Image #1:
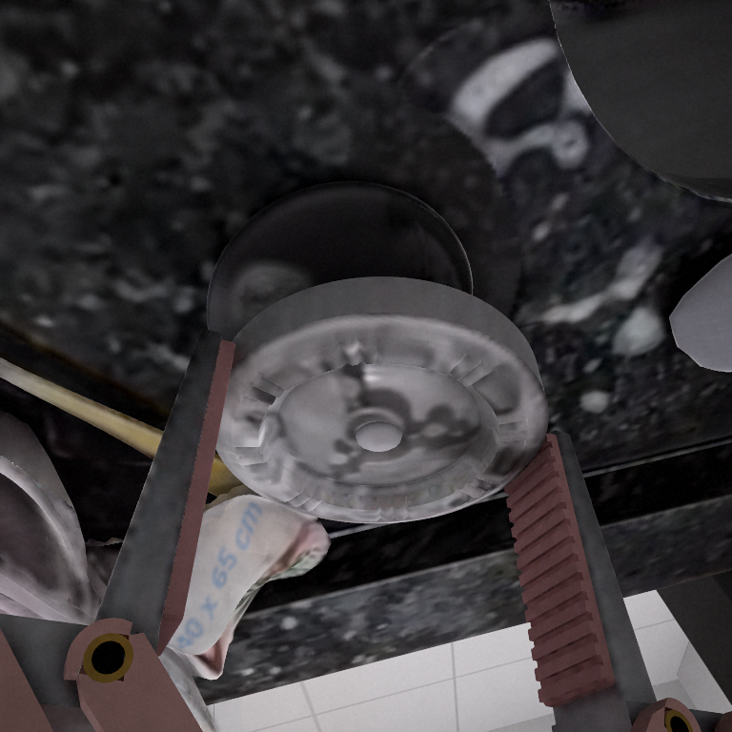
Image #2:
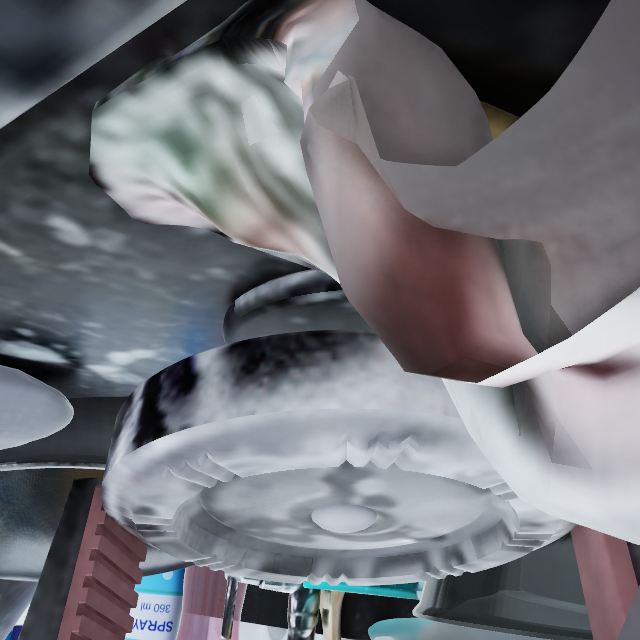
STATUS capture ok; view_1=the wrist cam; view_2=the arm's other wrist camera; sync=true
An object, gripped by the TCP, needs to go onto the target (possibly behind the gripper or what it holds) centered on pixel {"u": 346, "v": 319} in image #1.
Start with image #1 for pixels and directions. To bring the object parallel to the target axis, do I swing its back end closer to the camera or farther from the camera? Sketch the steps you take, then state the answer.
Leading end at (377, 400)
10 mm back along its center line: (378, 433)
If it were straight, that would be at (387, 427)
The difference has a component of 3.8 px farther from the camera
At about 3.12 px/mm, that's 3.8 / 3.12 = 1.2 mm
Its back end leans asin(1.2 / 10) = 7° that way, so its leading end points closer to the camera
=> Closer

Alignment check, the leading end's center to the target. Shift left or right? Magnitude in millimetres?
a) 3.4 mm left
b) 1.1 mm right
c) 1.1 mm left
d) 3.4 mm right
c

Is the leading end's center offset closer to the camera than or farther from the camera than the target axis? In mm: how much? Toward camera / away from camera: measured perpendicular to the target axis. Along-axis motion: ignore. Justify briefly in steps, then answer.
Image #1: leading end at (377, 400), target at (346, 319)
Image #2: leading end at (343, 454), target at (399, 364)
Let g be the gap along the axis, d the offset away from image #1's camera, and s the offset to the right in image #1
s ≈ 1.1 mm
In image #1 it looks 21.3 mm out along the axis: 0.54 g + 0.84 d - 0.01 s = 21.3
In image #2 it looks 16.1 mm out along the axis: 0.95 g - 0.23 d + 0.2 s = 16.1
Solving: g = 19.8 mm, d = 12.7 mm
=> Farther, 12.7 mm
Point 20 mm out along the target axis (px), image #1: (360, 364)
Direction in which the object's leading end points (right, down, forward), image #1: [-0.01, -0.72, 0.69]
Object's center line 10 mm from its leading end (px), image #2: (344, 510)
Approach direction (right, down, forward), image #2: [0.08, -0.93, 0.36]
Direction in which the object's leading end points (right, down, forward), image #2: [0.01, -0.81, 0.58]
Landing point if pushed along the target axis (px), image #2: (351, 347)
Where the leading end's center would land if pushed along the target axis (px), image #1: (362, 355)

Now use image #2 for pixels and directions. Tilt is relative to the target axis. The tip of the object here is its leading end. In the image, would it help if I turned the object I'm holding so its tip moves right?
Yes

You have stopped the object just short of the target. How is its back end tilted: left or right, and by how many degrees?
Right, 5°
